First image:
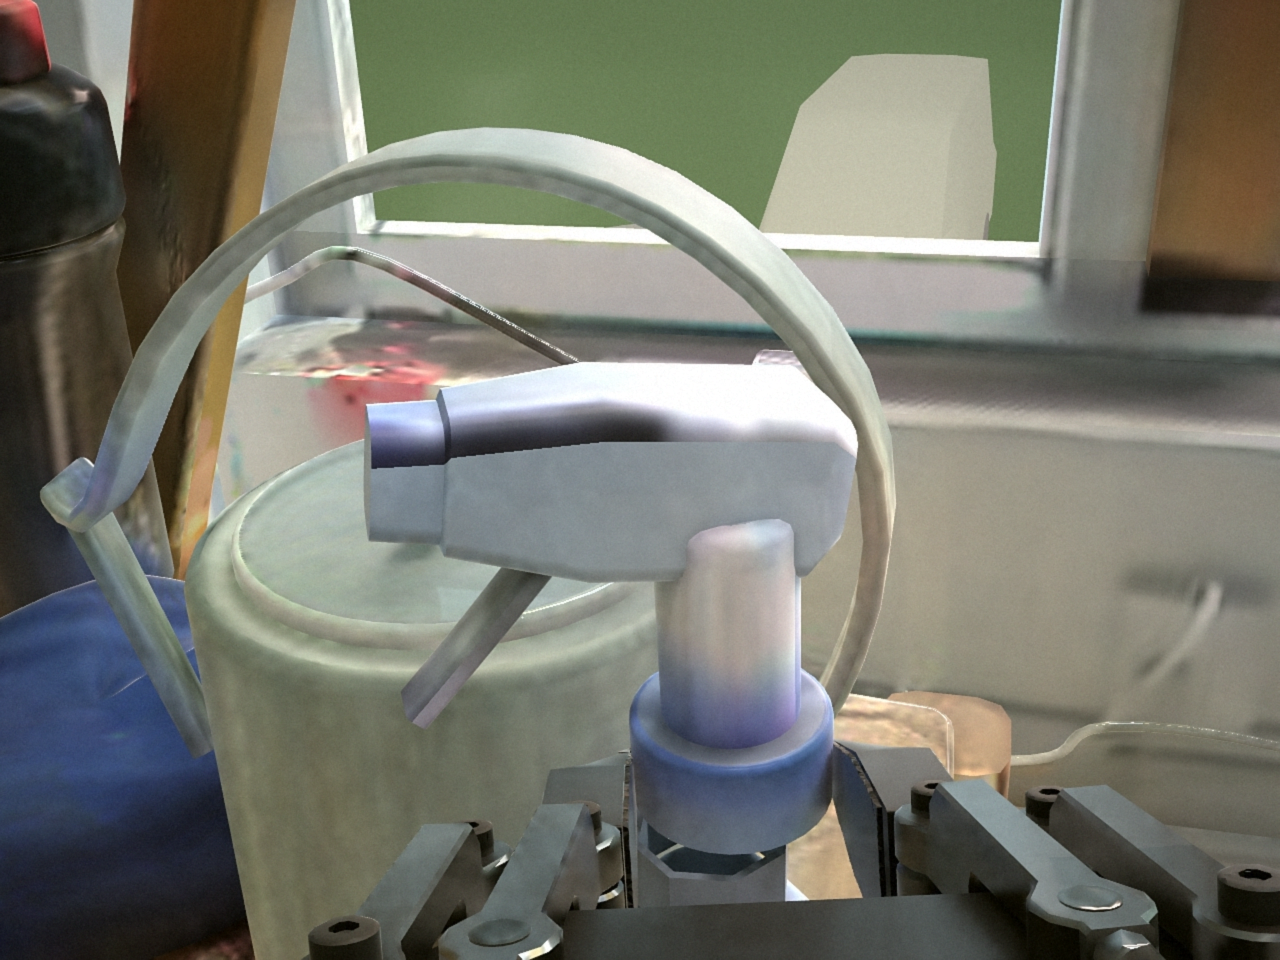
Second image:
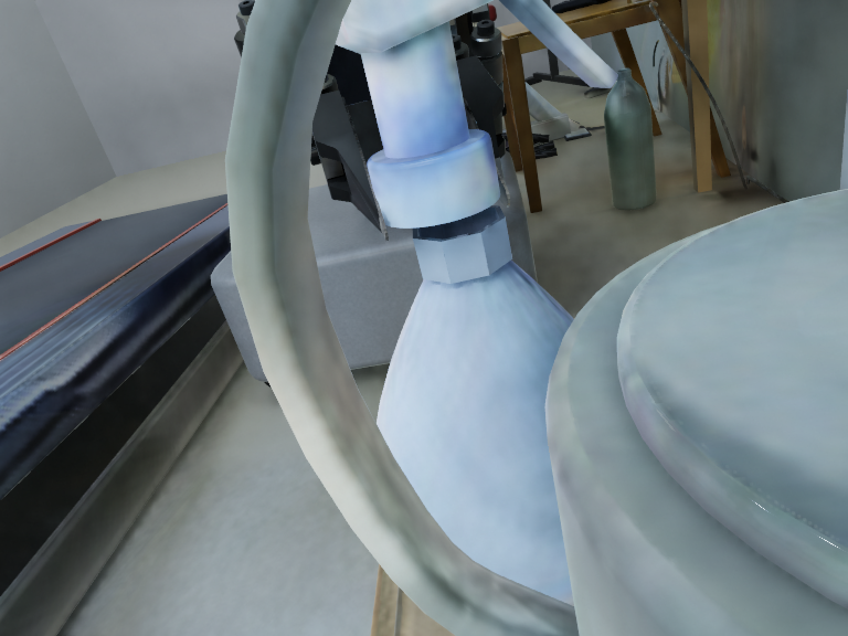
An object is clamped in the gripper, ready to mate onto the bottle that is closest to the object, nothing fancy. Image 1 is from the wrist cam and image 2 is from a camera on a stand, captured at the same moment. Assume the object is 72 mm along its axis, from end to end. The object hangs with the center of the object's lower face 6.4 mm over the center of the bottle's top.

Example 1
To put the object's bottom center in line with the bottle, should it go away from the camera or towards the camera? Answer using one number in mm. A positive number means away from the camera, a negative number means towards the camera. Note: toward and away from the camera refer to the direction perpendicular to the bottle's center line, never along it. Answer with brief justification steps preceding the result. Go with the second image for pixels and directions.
The second image: bottom at (440, 205), bottle at (457, 221)
The first image: bottom at (732, 785), bottle at (710, 826)
Let g be the gap along the axis, d the offset away from the second image's camera, and s the offset to the right in the second image
s ≈ -3.5 mm
In the second image it looks 5.2 mm out along the axis: 0.95 g + 0.32 d = 5.2
In the first image it looks 6.4 mm out along the axis: 0.76 g - 0.65 d + 0.07 s = 6.4
Solving: g = 6.4 mm, d = -2.7 mm
Answer: 2.7
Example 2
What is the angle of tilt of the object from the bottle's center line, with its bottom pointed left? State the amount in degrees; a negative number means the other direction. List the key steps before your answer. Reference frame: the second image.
Bottom at (440, 205)
30 mm back along its center line: (415, 88)
If it were straight, that would be at (413, 88)
The difference has a component of 2.0 px right
At about 4.11 px/mm, that's 2.0 / 4.11 = 0.5 mm
Its tail end leans asin(0.5 / 30) = 1° that way, so its bottom points left
Answer: 1
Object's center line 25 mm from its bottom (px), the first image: (729, 657)
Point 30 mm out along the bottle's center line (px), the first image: (707, 673)
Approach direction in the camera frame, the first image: [0.03, 0.90, 0.44]
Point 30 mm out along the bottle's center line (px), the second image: (432, 110)
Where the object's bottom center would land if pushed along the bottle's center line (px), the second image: (445, 228)
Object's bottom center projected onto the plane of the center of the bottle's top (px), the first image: (732, 816)
